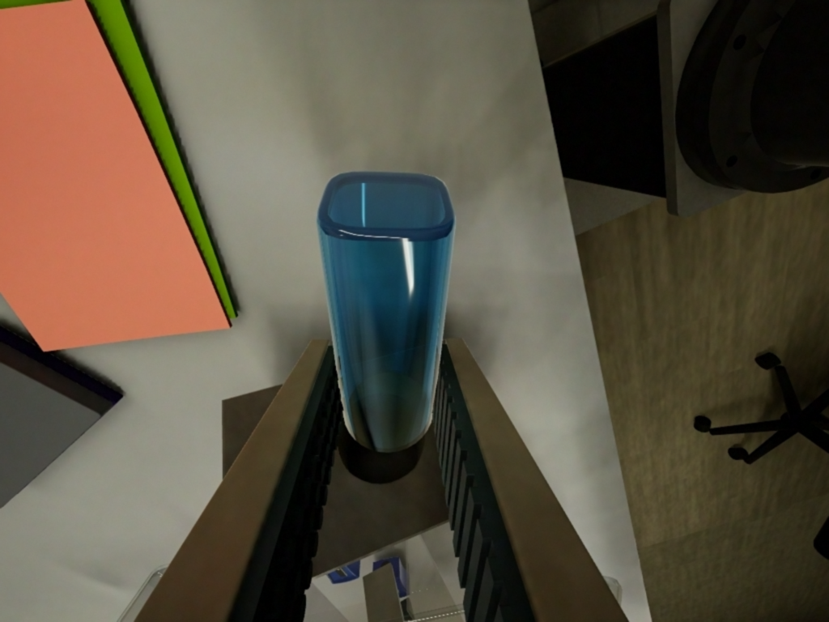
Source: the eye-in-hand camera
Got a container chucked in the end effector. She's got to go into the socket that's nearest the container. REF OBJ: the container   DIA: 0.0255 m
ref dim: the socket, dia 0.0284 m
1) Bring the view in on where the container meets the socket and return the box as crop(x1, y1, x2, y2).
crop(120, 60, 590, 530)
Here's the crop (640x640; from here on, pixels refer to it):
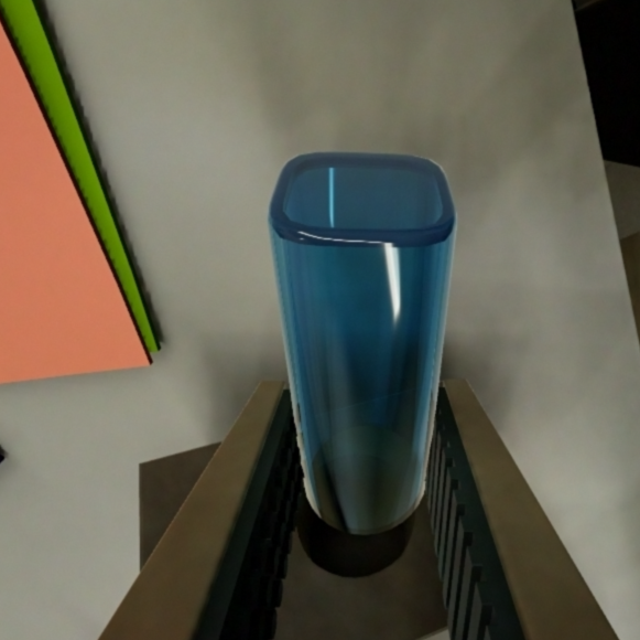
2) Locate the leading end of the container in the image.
[365, 472]
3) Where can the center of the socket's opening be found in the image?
[356, 510]
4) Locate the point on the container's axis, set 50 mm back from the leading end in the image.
[364, 282]
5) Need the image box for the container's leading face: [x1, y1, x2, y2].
[304, 421, 426, 535]
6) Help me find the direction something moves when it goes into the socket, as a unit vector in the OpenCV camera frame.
[-0.07, 0.58, 0.81]
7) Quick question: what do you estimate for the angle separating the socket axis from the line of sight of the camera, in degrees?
15°
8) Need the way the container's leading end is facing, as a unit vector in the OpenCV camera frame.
[-0.05, 0.71, 0.71]
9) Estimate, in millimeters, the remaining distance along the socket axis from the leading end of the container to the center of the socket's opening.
Can't tell exactly from nearly end-on: about 12 to 24 mm. A look from the side would settle it.
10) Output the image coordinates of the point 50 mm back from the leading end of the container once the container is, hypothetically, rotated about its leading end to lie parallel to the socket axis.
[368, 328]
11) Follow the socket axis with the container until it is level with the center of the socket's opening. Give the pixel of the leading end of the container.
[365, 498]
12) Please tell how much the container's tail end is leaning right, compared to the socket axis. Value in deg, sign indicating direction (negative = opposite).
0
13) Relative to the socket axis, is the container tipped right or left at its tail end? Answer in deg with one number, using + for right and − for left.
0
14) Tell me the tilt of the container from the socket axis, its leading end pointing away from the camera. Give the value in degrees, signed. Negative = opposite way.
-9
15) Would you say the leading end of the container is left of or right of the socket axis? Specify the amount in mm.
Right, 2 mm
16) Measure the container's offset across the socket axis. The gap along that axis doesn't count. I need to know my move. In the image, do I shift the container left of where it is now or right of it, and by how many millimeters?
Left of it, 2 mm
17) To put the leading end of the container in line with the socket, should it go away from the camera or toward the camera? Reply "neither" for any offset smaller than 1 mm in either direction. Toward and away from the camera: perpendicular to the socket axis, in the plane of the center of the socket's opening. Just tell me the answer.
Toward
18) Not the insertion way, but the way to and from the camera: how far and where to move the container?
3 mm closer to the camera
